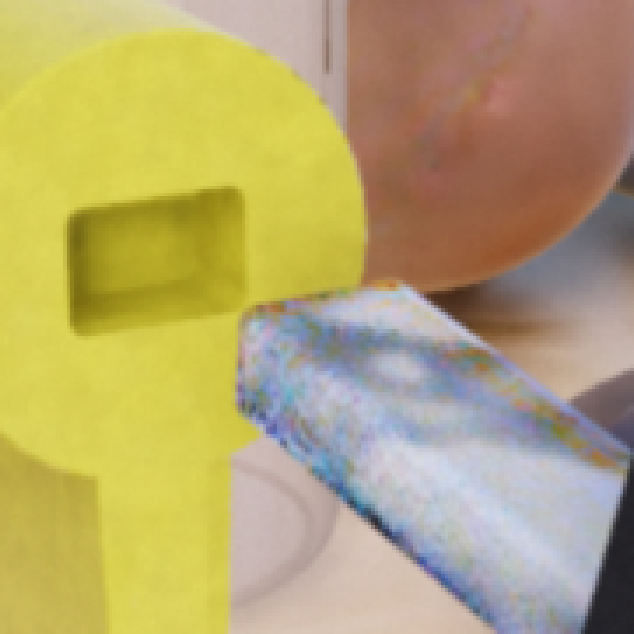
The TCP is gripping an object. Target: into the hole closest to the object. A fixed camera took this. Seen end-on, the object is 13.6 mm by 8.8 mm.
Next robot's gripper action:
Tilt the object's back end 6° to the left and 8° toward the top of the picture, pivoting on its leading end. Move the object 1.5 mm toward the bottom of the picture. Then slide it straight in.
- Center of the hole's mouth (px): (157, 261)
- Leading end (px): (313, 341)
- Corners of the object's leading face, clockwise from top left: (233, 303), (397, 269), (389, 378), (227, 413)
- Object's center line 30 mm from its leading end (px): (550, 529)
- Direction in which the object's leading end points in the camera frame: [-0.46, -0.40, 0.79]
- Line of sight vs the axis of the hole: 28°
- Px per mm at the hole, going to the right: 11.7
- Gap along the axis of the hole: 27.8 mm
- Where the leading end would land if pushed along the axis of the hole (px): (162, 242)
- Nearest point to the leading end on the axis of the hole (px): (307, 361)
